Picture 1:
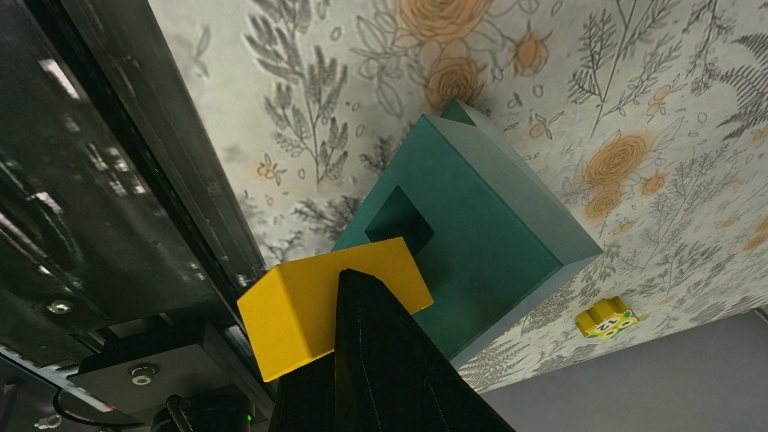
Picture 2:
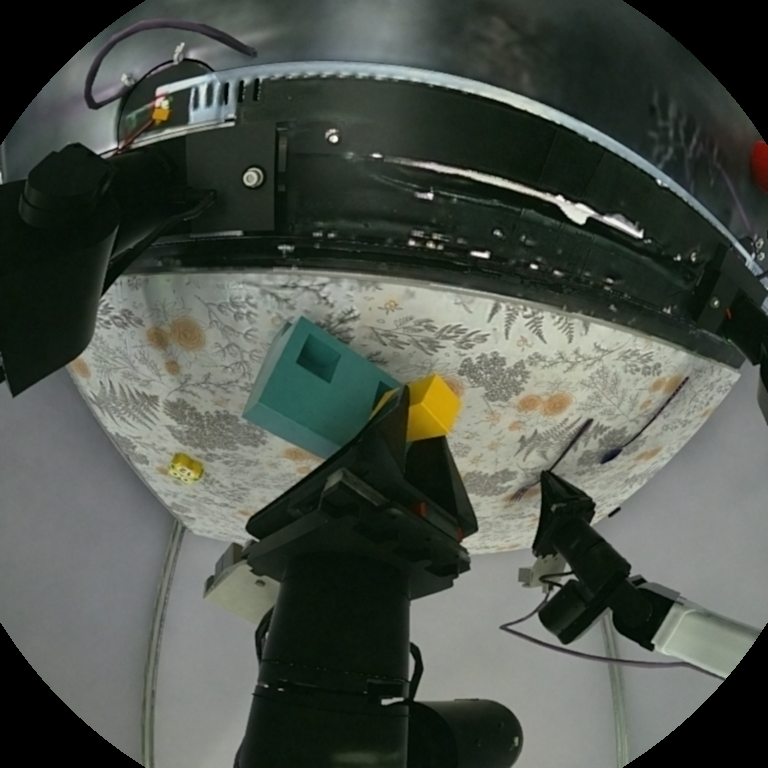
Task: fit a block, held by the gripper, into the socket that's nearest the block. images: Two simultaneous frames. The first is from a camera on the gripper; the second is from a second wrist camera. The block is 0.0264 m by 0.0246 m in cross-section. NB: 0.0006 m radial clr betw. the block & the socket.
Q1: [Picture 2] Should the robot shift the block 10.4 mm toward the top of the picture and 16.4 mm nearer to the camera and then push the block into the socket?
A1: No. That move goes the wrong way. Tilt the block's back end 2° toward the top of the picture and 4° further from the camera, pivoting on its leading end. Roll it 15° anticlockwise, as seen from its back end. Shift the block 10.4 mm toward the top of the picture and 16.4 mm further from the camera. Then slide it straight in.
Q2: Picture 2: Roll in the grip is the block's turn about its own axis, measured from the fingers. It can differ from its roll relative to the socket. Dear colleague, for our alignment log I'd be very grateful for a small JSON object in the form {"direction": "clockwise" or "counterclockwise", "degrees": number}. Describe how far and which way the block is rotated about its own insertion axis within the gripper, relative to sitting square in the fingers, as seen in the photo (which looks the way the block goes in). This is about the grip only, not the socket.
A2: {"direction": "clockwise", "degrees": 3}
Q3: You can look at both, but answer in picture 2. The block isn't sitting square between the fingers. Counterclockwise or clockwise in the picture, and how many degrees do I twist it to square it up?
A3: Counterclockwise, 3°
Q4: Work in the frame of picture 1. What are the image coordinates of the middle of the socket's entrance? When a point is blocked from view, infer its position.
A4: (396, 232)
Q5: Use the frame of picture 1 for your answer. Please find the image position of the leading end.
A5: (394, 282)
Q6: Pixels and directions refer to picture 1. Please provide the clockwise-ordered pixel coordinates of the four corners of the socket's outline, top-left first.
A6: (397, 183), (435, 233), (395, 279), (364, 231)
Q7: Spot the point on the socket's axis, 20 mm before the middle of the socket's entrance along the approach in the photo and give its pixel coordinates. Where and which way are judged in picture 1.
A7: (358, 235)
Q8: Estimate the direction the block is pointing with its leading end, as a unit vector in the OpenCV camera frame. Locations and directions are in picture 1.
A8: [0.67, -0.10, 0.73]
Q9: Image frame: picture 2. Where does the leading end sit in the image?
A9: (389, 418)
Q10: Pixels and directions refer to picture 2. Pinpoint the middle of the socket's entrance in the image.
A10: (389, 403)
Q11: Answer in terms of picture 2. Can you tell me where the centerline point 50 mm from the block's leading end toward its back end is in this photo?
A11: (443, 403)
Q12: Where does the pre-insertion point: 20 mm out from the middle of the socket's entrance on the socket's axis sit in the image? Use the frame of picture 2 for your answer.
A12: (407, 395)
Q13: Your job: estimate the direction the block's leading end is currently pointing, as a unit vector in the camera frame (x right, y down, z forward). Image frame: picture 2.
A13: [-0.60, 0.25, 0.76]
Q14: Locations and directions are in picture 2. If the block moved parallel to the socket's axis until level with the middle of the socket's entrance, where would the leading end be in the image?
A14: (379, 422)
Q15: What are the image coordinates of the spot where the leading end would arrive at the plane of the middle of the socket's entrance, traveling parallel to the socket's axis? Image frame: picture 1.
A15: (415, 277)
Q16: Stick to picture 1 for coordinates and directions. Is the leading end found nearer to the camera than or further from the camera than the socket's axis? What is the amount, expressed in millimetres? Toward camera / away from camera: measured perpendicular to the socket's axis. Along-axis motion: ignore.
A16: nearer, 6.1 mm
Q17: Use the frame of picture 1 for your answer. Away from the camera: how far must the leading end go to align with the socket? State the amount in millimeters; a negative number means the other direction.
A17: 6.1
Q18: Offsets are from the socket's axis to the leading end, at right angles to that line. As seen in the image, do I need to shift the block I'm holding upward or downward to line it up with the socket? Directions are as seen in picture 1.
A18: upward
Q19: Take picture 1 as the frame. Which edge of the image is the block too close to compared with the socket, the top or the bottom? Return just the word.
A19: bottom
